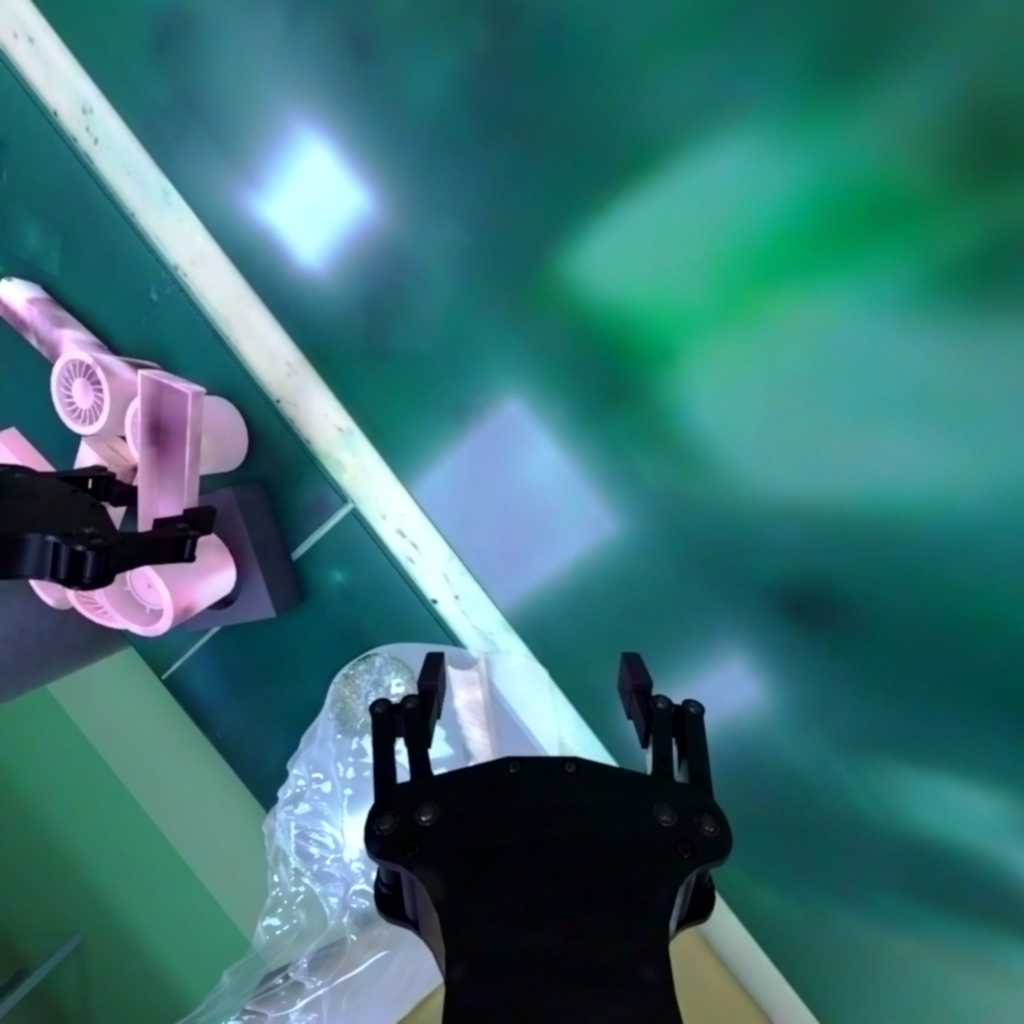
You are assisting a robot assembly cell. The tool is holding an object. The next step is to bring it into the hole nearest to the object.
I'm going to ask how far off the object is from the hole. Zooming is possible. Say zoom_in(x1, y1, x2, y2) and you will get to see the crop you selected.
zoom_in(110, 460, 330, 680)
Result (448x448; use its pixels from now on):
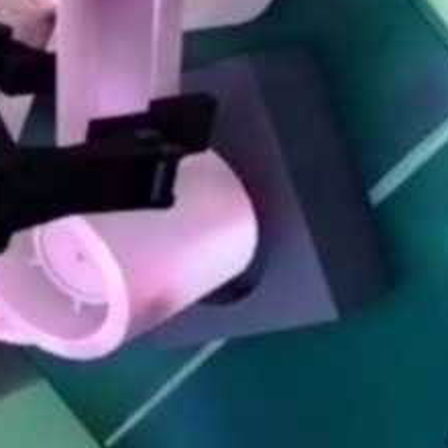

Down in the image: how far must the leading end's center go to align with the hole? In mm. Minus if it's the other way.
9.8

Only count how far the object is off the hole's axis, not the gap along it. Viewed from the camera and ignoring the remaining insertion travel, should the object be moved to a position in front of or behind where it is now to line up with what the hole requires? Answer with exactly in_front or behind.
behind

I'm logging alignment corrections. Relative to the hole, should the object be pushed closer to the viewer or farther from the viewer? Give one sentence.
It should be pushed farther from the viewer.
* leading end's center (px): (183, 207)
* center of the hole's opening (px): (200, 230)
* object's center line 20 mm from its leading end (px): (130, 232)
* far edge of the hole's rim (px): (143, 249)
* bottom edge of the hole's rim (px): (232, 304)
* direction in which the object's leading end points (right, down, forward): [0.21, -0.31, 0.92]
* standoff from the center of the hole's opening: 21.0 mm
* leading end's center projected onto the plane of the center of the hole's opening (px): (234, 190)
